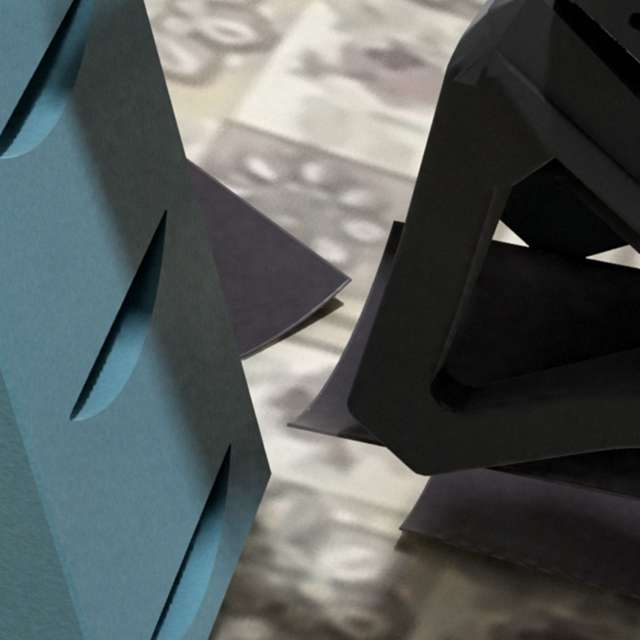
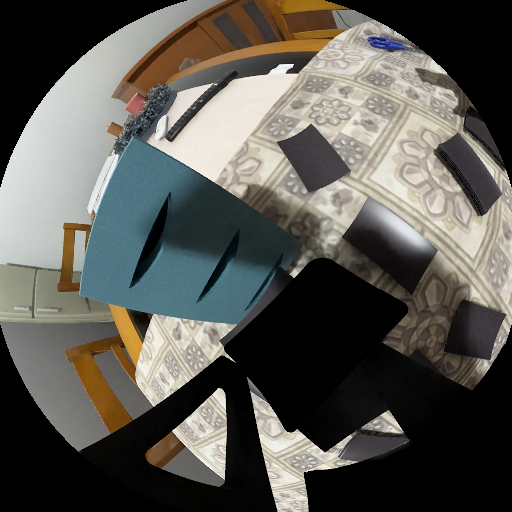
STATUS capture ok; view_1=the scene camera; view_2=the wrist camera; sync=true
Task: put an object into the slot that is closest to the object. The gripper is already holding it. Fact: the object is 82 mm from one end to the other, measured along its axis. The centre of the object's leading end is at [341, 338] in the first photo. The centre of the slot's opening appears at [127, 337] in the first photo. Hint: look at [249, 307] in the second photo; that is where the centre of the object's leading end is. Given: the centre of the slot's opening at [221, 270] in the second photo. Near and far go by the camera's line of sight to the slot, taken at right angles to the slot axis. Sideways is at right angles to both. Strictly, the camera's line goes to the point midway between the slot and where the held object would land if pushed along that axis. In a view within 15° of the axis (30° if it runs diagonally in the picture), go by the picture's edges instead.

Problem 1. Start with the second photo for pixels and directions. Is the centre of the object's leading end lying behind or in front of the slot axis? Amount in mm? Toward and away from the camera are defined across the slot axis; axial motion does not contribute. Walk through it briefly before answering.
The second photo: leading end at [249, 307], slot at [221, 270]
The first photo: leading end at [341, 338], slot at [127, 337]
Let g be the gap along the axis, d the offset away from the second photo's camera, and s the offset to the right in the second photo
s ≈ -0.2 mm
In the second photo it looks 21.9 mm out along the axis: 0.64 g + 0.76 d = 21.9
In the first photo it looks 29.6 mm out along the axis: 0.94 g + 0.03 d + 0.34 s = 29.6
Solving: g = 31.5 mm, d = 2.3 mm
So: behind, 2.3 mm
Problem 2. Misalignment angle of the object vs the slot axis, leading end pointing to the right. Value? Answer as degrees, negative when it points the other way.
-3
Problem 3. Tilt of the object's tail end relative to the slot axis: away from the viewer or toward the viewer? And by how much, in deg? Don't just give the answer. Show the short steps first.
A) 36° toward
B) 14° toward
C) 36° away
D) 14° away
If it were straight, the object would be seen about 55° from end-on
It's seen about 69° from end-on
Its tail end leans 69 - 55 = 14° away from the viewer, so its leading end points toward the viewer
So: D
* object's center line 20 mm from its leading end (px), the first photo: [481, 367]
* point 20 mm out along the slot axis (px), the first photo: [261, 329]
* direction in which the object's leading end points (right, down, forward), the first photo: [-0.94, -0.19, 0.28]
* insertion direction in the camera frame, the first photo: [-0.94, 0.06, 0.35]
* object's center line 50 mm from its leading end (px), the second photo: [324, 385]
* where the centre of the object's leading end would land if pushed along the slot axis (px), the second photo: [222, 272]
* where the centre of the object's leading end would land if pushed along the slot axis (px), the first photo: [128, 350]
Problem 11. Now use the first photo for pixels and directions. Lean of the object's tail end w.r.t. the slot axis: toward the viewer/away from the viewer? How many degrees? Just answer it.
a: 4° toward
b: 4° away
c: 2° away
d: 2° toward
b
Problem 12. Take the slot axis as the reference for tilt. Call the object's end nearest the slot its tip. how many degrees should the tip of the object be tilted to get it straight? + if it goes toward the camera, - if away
-4°
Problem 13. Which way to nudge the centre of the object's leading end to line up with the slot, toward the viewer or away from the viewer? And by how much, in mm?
0.0 mm
